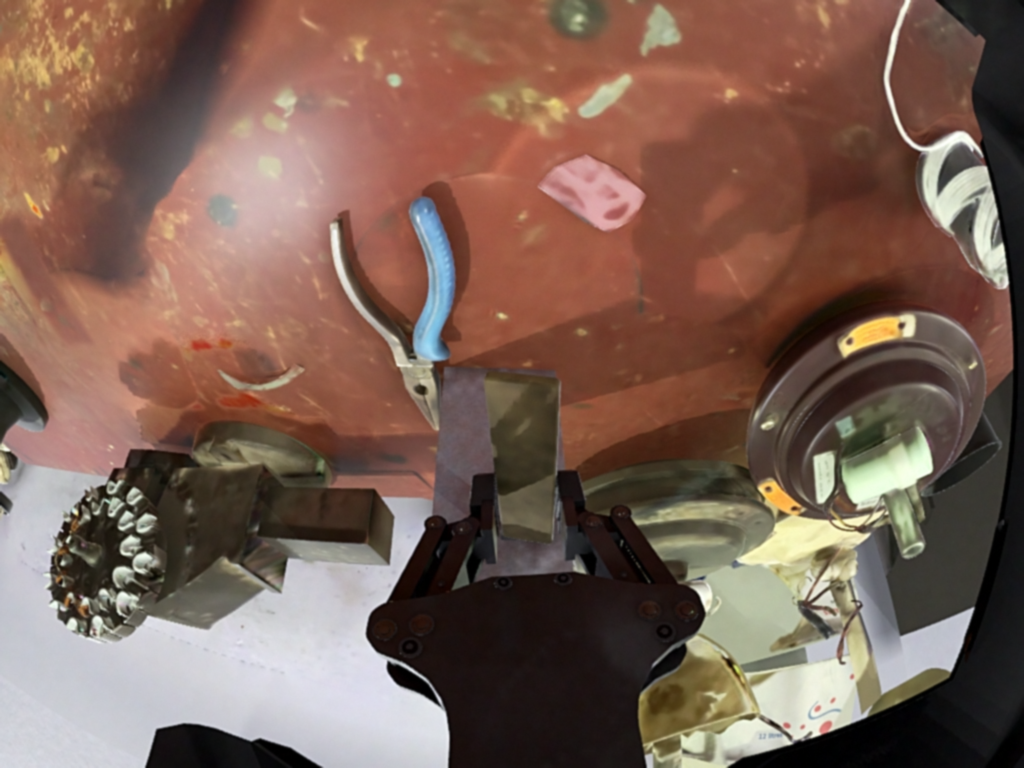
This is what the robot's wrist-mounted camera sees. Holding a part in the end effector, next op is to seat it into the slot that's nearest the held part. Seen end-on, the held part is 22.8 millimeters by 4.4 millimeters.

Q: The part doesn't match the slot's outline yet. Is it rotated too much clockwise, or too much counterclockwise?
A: It's rotated too much clockwise.

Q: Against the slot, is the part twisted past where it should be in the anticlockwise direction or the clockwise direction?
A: clockwise

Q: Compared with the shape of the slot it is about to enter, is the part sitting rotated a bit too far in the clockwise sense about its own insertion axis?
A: Yes

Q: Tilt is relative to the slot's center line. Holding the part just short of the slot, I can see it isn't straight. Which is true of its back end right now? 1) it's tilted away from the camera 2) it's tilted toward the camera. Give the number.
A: 1

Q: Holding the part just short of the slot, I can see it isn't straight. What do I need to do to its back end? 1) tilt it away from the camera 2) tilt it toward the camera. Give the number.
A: 2

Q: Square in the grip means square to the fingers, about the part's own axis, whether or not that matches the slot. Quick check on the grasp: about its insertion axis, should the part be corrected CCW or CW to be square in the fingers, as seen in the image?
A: CCW

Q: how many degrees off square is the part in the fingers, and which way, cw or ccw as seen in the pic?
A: 14.5° cw

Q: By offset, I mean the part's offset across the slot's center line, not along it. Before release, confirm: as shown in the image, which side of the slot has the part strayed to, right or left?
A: Right

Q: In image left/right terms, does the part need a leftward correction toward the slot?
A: Yes

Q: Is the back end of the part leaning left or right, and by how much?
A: Left, 8.8°

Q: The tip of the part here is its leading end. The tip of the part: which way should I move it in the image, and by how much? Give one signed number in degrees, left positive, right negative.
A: 8.8°

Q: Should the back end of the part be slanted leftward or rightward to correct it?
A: It should be slanted rightward.

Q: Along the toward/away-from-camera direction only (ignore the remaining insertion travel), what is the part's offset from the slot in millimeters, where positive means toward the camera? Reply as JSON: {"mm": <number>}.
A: {"mm": 4}

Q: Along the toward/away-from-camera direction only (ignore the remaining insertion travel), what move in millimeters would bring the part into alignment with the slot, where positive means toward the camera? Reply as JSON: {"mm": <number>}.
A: {"mm": -4}
